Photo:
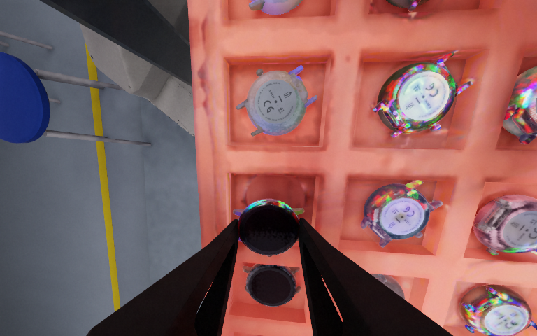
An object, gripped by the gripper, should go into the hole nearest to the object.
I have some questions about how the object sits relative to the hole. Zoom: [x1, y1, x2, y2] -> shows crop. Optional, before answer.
[180, 90, 360, 270]
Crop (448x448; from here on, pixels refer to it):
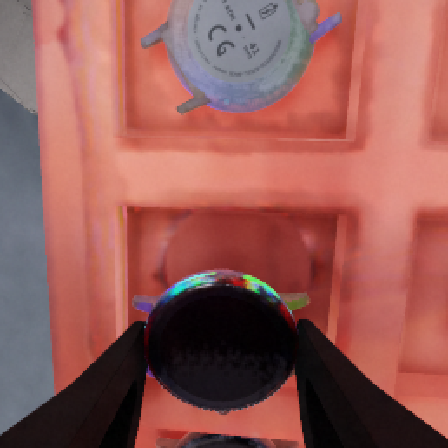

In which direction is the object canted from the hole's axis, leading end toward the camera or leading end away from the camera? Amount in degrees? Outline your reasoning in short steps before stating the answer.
Leading end at (221, 326)
10 mm back along its center line: (220, 348)
If it were straight, that would be at (218, 346)
The difference has a component of 1.9 px away from the camera
At about 3.33 px/mm, that's 1.9 / 3.33 = 0.6 mm
Its tail end leans asin(0.6 / 10) = 3° that way, so its leading end points toward the camera
Answer: Toward, 3°

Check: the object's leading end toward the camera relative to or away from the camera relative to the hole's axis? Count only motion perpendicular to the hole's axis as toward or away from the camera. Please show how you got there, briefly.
Leading end at (221, 326), hole at (224, 300)
Gap along the axis ≈ 3.2 mm
Pushed straight in, it lands at (222, 321)
Its miss has a component of 21.2 px away from the camera
Scale that way ≈ 3.05 px/mm
Offset = 21.2 / 3.05 = 7.0 mm
Answer: Away
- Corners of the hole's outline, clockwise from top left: (111, 204), (347, 214), (332, 392), (117, 374)
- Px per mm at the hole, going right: 3.3
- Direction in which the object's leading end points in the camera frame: [0.03, -0.25, 0.97]
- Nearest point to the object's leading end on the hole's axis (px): (223, 305)
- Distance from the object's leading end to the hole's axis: 7.0 mm
